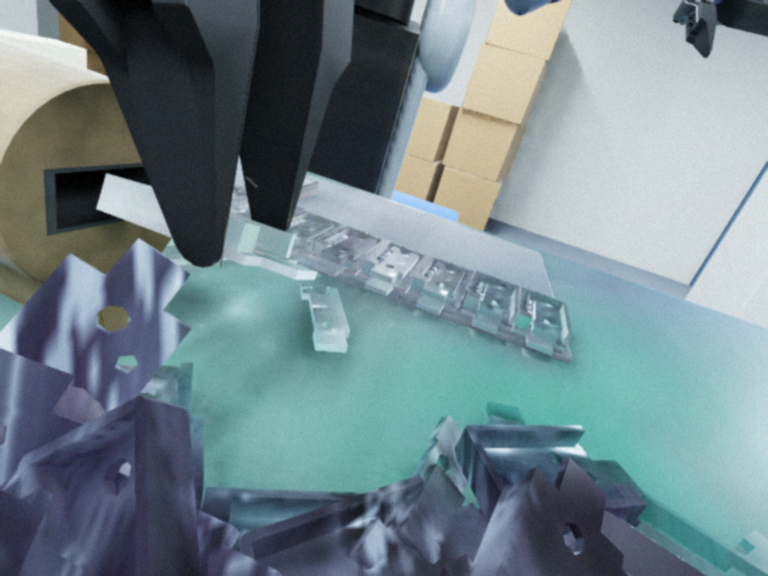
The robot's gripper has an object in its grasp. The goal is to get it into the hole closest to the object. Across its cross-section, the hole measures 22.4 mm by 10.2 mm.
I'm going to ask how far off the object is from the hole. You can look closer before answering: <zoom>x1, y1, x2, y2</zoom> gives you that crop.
<zoom>0, 0, 380, 380</zoom>
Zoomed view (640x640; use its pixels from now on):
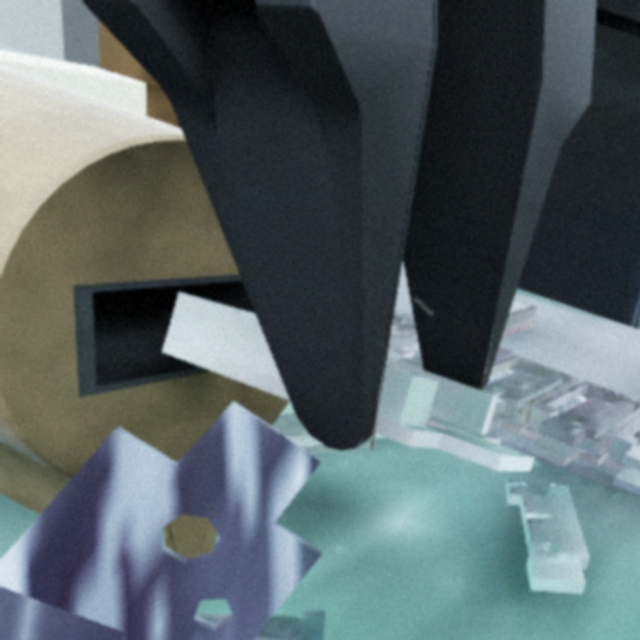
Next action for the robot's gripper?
Swing the object's rear end 3 deg down in the image, pivoting on its leading end. Twist it 19 deg counterclockwise, as seen from its rear end. Then guide it straight in.
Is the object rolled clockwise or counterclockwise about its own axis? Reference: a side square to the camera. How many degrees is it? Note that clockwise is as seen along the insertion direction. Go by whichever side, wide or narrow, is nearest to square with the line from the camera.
5 deg counterclockwise
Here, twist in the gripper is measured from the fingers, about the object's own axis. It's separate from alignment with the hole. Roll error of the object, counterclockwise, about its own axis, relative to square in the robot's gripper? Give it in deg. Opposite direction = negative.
-20
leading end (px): (234, 336)
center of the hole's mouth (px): (191, 327)
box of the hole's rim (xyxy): [91, 278, 270, 386]
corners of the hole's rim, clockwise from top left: (91, 292), (270, 278), (266, 354), (96, 386)
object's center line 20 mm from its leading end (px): (380, 389)
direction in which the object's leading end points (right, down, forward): [-0.92, -0.33, 0.22]
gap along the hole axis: 6 mm
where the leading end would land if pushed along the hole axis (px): (195, 319)
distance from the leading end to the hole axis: 1 mm
